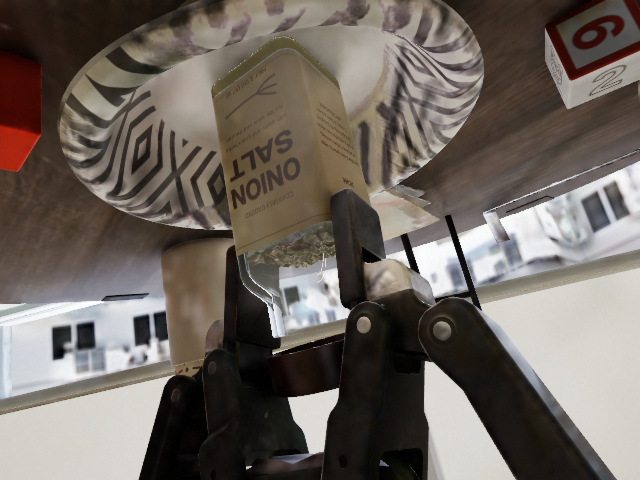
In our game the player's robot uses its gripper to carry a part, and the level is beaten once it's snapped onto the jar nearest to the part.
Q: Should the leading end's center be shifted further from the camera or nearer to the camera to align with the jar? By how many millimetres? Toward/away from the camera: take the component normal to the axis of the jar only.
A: Unclear from this view: probably between 7 mm nearer and 21 mm further. A closer look or another angle would help.
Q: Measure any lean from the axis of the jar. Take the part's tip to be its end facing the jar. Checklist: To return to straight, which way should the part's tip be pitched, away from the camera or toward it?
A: The tip should be pitched 4° away from the camera.
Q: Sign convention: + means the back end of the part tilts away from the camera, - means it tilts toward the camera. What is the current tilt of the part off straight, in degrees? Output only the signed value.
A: +4
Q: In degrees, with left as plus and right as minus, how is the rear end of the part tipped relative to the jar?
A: -3°
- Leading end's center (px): [330, 339]
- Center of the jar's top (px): [327, 325]
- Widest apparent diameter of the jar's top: 111 px
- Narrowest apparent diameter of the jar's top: 6 px
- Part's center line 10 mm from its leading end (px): [337, 369]
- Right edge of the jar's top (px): [381, 314]
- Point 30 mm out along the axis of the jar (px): [347, 417]
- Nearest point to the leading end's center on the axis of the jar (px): [330, 339]
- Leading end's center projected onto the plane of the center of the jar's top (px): [327, 325]
